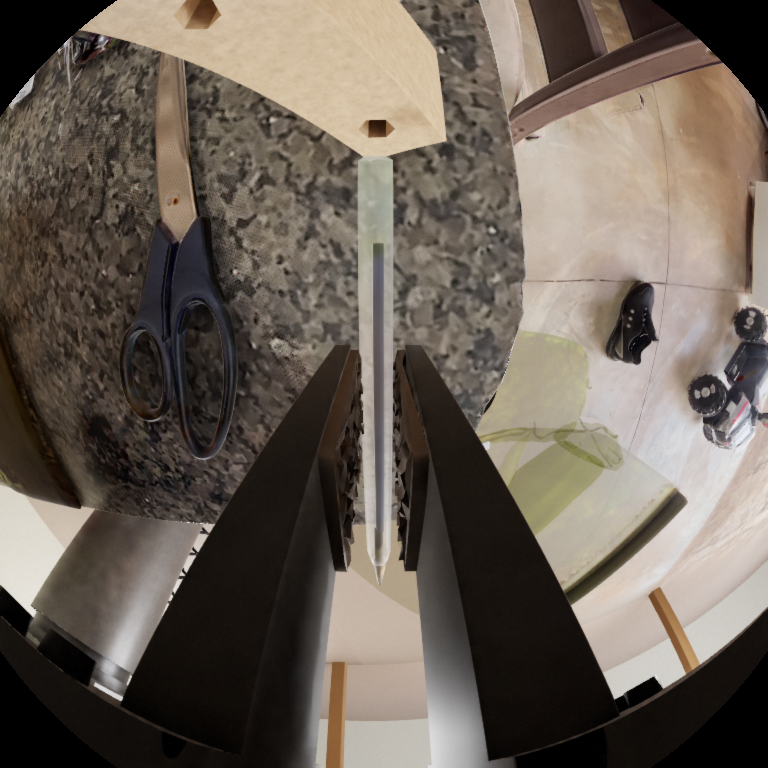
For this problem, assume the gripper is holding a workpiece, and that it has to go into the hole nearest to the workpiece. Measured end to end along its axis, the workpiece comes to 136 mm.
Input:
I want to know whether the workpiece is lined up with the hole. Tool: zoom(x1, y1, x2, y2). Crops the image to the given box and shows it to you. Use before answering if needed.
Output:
zoom(210, 20, 450, 260)
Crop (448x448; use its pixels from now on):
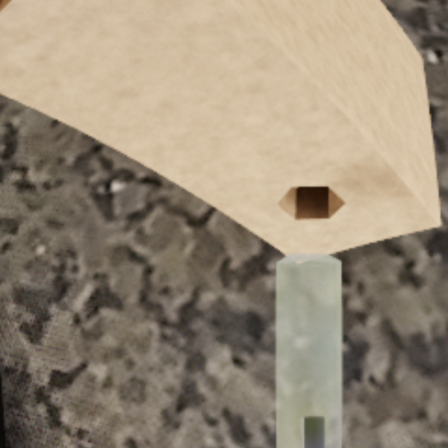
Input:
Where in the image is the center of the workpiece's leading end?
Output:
(308, 260)
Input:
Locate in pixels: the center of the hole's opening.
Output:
(310, 203)
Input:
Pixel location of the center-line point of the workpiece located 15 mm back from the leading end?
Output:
(309, 372)
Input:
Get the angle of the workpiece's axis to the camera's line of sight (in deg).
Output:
69.7
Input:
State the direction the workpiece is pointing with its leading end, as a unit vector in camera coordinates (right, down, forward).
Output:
[0.00, -0.94, -0.34]
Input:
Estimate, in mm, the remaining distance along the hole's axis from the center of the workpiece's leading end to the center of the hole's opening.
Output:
12.4 mm
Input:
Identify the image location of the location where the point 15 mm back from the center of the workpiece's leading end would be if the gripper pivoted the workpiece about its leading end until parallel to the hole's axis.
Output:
(308, 366)
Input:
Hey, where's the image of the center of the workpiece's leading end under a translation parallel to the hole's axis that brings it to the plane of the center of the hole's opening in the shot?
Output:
(309, 187)
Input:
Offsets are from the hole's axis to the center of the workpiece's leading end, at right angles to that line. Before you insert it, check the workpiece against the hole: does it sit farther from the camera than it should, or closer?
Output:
Closer
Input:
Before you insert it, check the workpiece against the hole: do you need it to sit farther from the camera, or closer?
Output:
Farther
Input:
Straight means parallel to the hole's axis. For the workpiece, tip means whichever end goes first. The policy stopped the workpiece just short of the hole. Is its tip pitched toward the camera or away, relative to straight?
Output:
Its tip is pitched toward the camera.
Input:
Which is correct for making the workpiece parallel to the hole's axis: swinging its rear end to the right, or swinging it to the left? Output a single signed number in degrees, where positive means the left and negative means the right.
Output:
0.2
